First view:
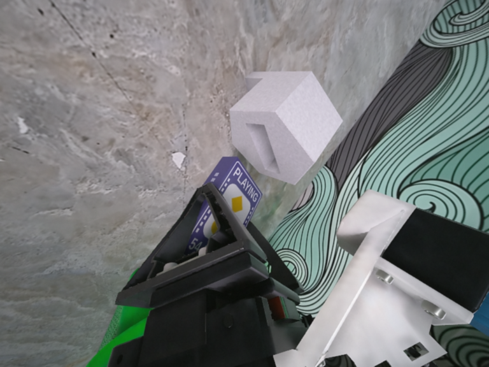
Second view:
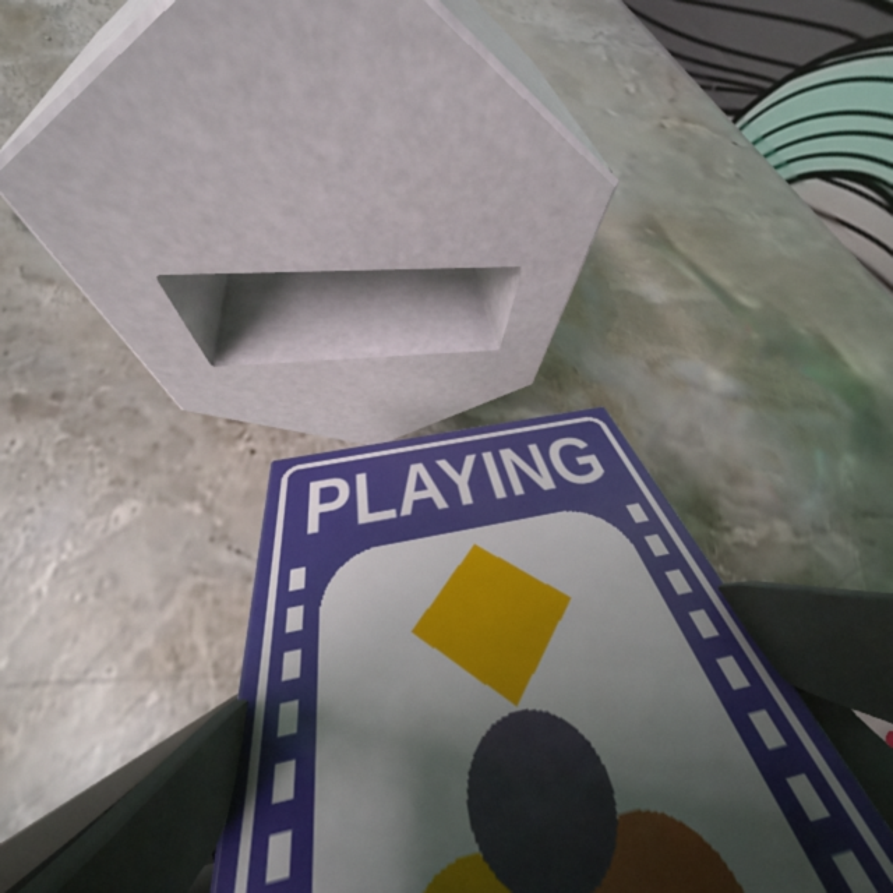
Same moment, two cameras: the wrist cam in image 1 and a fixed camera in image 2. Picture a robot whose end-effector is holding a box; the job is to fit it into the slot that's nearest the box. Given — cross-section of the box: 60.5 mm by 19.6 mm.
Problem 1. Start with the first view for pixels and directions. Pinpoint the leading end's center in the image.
[244, 176]
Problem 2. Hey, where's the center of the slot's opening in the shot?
[264, 151]
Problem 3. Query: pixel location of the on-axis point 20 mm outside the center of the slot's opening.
[252, 165]
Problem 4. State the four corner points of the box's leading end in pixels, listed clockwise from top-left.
[222, 156], [237, 155], [263, 194], [249, 192]
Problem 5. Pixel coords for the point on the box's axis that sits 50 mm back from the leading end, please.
[220, 218]
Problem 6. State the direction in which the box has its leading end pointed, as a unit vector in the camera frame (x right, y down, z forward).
[0.44, -0.79, 0.43]
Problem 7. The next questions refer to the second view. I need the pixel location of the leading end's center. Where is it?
[446, 464]
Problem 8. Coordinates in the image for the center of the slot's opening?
[358, 319]
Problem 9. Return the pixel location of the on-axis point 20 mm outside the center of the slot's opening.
[364, 400]
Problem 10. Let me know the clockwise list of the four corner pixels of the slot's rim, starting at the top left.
[153, 275], [523, 266], [499, 350], [211, 366]
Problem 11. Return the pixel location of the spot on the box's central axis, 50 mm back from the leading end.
[529, 805]
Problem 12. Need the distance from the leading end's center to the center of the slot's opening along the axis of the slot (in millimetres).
28 mm
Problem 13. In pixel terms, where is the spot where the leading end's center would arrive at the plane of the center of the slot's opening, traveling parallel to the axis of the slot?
[427, 359]
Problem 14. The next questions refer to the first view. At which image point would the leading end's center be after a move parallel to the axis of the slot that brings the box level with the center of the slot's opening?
[259, 158]
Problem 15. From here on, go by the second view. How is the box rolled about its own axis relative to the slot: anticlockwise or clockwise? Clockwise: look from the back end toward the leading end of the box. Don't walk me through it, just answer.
Anticlockwise
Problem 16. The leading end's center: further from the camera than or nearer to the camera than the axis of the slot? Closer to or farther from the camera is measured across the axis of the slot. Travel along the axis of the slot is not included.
Further
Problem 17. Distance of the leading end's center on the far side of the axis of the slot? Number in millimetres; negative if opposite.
14
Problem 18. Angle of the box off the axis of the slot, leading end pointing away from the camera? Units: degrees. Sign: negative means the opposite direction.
12
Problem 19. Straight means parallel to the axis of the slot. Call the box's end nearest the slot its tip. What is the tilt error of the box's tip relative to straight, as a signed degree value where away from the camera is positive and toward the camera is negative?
+12°
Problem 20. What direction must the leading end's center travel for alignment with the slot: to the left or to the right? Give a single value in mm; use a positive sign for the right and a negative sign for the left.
-13
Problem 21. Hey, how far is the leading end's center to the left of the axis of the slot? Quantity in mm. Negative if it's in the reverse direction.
-13
